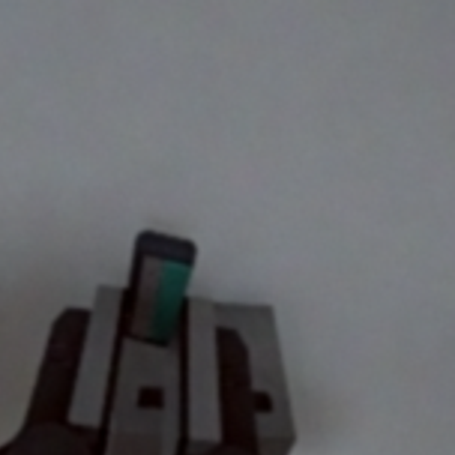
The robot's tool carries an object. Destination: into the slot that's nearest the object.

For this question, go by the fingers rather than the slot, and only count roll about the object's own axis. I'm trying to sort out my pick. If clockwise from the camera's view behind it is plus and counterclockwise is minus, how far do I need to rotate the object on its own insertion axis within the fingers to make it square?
-7°
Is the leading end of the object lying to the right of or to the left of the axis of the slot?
Left
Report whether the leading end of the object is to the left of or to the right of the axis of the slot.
Left
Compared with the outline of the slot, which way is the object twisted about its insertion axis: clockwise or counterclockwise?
It's twisted clockwise.
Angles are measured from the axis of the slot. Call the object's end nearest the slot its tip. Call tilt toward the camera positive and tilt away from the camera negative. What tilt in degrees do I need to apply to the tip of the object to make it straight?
+11°
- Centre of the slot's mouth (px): x=159, y=397
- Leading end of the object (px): x=146, y=333
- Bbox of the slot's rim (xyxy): [134, 386, 184, 409]
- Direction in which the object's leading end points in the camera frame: [-0.11, 0.60, 0.79]
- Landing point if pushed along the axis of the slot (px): x=134, y=394
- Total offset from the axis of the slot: 6 mm
